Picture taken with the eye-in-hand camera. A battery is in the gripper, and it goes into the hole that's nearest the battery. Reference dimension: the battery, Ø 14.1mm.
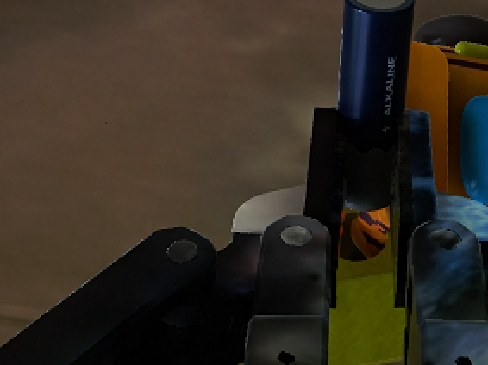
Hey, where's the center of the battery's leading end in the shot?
[364, 196]
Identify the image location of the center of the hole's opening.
[355, 236]
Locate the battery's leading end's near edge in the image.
[363, 216]
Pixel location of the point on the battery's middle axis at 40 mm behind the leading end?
[376, 41]
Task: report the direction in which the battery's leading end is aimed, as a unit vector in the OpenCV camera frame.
[-0.09, 0.86, 0.50]
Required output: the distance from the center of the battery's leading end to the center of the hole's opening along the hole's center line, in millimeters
25.8 mm
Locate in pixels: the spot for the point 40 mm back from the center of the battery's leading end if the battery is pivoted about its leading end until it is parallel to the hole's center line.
[371, 56]
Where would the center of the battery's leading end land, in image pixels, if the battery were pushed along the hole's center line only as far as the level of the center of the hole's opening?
[360, 270]
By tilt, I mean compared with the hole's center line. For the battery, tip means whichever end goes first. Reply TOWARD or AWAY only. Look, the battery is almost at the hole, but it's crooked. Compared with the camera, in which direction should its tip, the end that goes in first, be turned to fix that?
AWAY
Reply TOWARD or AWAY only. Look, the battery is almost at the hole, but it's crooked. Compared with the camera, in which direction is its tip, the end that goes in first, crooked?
TOWARD
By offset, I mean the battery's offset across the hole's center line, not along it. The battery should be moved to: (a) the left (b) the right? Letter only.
a
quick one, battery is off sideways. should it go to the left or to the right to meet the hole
to the left
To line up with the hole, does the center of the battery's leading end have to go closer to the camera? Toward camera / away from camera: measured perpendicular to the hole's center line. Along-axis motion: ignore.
no
